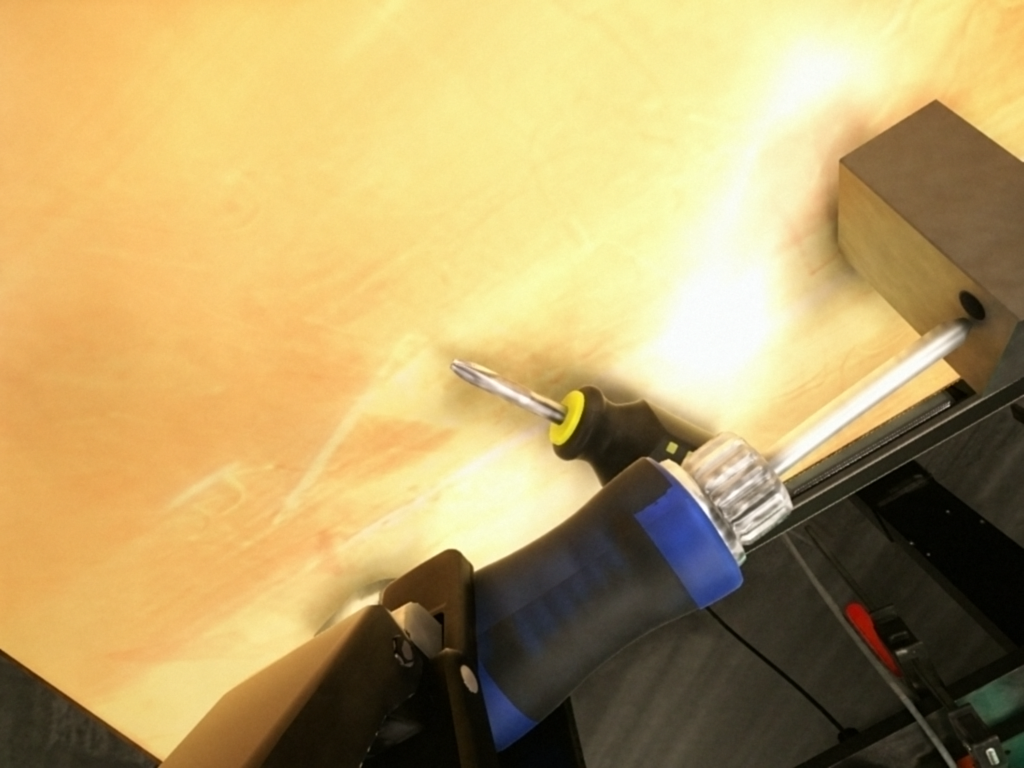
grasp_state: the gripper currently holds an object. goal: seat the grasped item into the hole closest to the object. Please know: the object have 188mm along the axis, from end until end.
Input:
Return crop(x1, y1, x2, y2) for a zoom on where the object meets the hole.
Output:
crop(830, 240, 1000, 410)
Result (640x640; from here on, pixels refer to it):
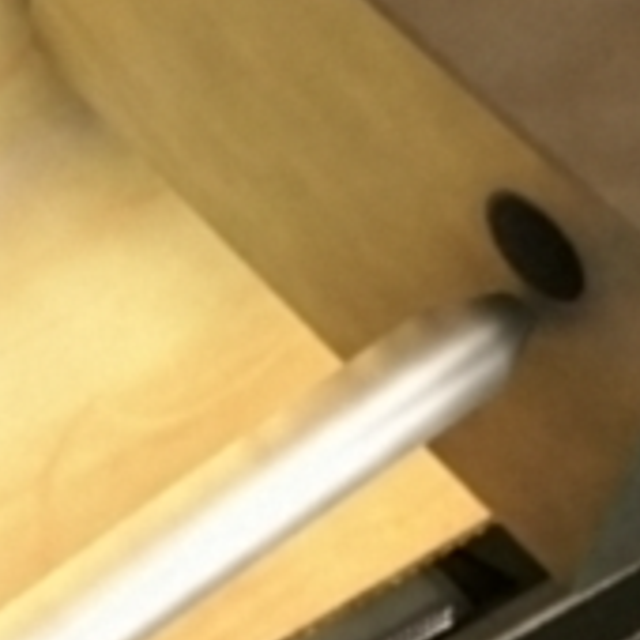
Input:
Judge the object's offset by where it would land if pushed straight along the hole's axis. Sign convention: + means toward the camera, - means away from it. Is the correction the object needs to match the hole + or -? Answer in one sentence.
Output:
The correction is +.
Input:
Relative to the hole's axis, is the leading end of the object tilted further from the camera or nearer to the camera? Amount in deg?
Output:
7° further
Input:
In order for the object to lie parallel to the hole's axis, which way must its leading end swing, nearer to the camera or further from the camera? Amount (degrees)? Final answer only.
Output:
7° nearer
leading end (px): [514, 311]
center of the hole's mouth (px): [536, 249]
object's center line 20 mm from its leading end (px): [243, 501]
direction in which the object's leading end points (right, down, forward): [0.82, -0.58, -0.02]
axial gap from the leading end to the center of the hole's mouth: 0.4 mm
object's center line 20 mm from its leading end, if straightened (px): [209, 483]
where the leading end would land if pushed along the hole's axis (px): [520, 308]
